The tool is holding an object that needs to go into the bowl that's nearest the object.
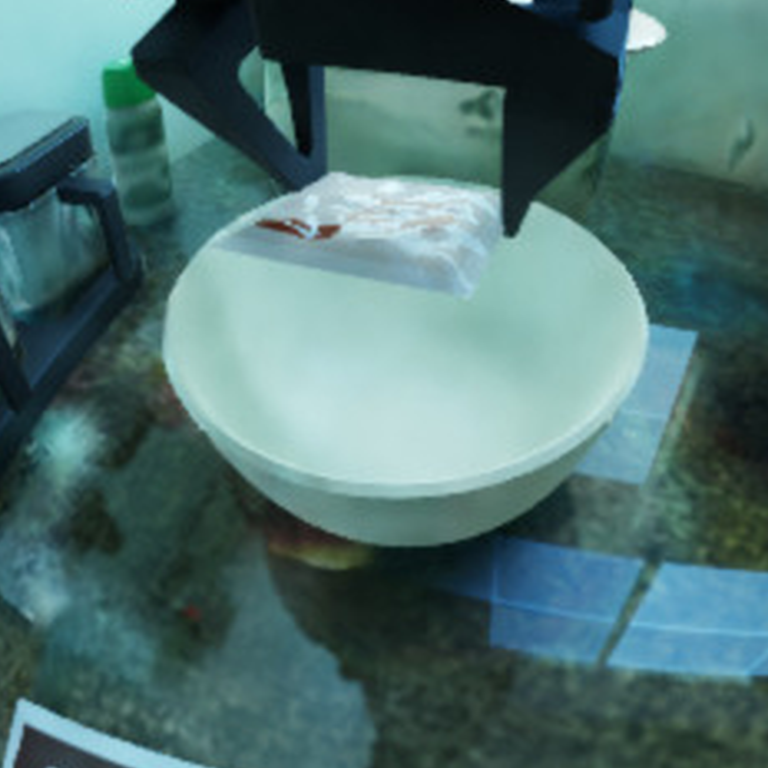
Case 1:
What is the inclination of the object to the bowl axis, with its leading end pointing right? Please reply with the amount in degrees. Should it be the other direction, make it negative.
-4
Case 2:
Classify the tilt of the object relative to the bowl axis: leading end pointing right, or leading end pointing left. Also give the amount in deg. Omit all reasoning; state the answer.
left, 4°
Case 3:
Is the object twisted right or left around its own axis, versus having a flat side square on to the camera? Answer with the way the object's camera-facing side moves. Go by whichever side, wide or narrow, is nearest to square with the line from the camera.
left
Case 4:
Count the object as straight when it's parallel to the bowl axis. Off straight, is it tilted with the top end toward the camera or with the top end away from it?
Top away
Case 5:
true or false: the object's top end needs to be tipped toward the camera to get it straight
true
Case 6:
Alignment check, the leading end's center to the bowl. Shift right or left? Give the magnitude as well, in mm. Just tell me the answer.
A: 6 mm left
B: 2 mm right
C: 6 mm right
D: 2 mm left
C
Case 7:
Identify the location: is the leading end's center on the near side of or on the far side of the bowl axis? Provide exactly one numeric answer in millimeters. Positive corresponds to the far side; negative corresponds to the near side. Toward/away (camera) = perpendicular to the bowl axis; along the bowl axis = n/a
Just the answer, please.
-19
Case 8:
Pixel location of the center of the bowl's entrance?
(403, 283)
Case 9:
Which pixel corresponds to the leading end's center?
(380, 221)
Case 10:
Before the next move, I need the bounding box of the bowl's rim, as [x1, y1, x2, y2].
[171, 179, 638, 479]
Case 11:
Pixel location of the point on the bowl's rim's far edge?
(399, 178)
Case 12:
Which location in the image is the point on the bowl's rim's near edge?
(422, 481)
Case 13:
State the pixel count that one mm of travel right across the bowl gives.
3.0
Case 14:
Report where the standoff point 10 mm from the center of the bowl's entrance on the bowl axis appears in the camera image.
(402, 257)
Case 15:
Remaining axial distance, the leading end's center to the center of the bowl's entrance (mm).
34 mm
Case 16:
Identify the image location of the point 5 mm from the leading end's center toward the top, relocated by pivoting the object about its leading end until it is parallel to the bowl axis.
(380, 204)
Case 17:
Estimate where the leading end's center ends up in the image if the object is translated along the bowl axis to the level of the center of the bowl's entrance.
(384, 320)
